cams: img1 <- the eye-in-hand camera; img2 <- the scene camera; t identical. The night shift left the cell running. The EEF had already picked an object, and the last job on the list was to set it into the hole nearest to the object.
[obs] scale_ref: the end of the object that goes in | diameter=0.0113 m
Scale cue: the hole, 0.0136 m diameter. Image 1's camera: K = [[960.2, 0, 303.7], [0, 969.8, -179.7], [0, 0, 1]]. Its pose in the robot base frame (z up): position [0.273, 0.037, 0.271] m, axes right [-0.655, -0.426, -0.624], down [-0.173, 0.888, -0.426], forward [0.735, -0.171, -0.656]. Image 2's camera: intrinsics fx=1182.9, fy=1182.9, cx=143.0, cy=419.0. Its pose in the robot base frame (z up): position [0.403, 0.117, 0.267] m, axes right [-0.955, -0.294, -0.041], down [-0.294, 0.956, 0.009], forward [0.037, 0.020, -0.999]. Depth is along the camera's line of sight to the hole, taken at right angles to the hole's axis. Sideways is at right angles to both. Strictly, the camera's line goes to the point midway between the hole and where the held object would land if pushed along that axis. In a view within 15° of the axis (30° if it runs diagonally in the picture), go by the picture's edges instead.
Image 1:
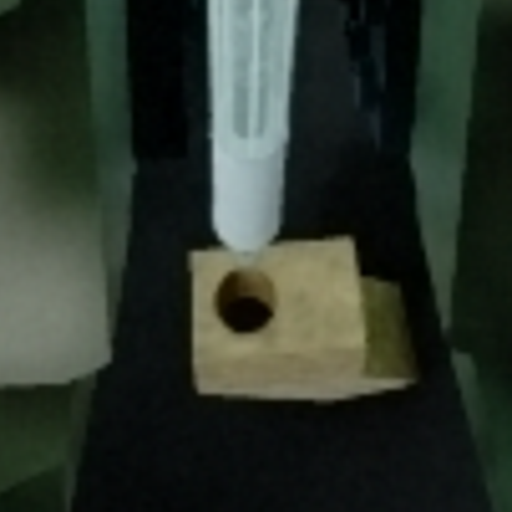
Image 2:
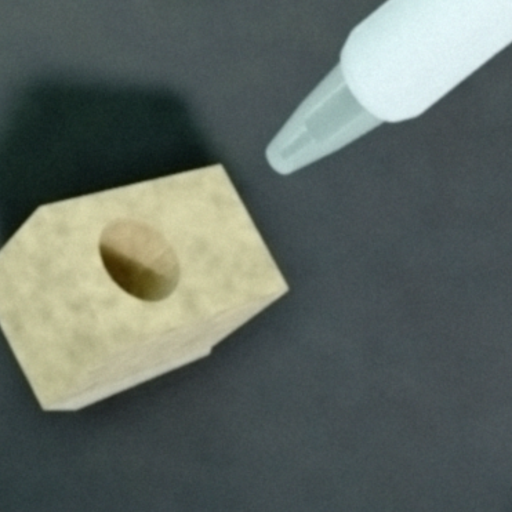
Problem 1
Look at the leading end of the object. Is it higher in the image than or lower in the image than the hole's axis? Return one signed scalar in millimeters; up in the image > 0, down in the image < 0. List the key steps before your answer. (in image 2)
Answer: Leading end at (279, 158), hole at (140, 259)
Gap along the axis ≈ 30.5 mm
Pushed straight in, it lands at (149, 273)
Its miss has a component of 17.3 px down in the image
Scale that way ≈ 7.02 px/mm
Offset = 17.3 / 7.02 = 2.5 mm
Final answer: -2.5
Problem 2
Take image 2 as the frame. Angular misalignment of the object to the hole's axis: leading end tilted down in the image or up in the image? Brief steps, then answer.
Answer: Leading end at (279, 158)
30 mm back along its center line: (462, 10)
If it were straight, that would be at (456, 2)
The difference has a component of 9.9 px down in the image
At about 9.66 px/mm, that's 9.9 / 9.66 = 1.0 mm
Its back end leans asin(1.0 / 30) = 2° that way, so its leading end points up in the image
Final answer: Up
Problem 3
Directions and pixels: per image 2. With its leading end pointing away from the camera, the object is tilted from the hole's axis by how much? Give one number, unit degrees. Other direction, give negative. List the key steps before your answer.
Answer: Leading end at (279, 158)
30 mm back along its center line: (462, 10)
If it were straight, that would be at (456, 2)
The difference has a component of 0.8 px away from the camera
At about 4.8 px/mm, that's 0.8 / 4.8 = 0.2 mm
Its back end leans asin(0.2 / 30) = 0° that way
Final answer: 0
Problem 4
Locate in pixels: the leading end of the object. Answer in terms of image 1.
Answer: (246, 255)
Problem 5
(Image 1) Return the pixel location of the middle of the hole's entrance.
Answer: (245, 299)
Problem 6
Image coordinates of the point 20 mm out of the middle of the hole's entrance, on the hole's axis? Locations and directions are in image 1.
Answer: (244, 263)
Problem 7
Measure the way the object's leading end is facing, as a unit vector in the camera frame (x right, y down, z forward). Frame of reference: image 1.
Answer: [-0.05, 0.69, 0.72]
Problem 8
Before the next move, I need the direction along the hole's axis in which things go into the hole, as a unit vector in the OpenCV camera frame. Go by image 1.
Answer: [-0.03, 0.71, 0.71]
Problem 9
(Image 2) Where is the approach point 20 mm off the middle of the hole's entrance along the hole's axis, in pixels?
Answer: (219, 186)
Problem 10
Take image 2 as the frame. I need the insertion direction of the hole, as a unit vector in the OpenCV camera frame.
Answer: [-0.52, 0.37, 0.77]
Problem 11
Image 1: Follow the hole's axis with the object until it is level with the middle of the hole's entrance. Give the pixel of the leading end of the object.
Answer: (247, 311)
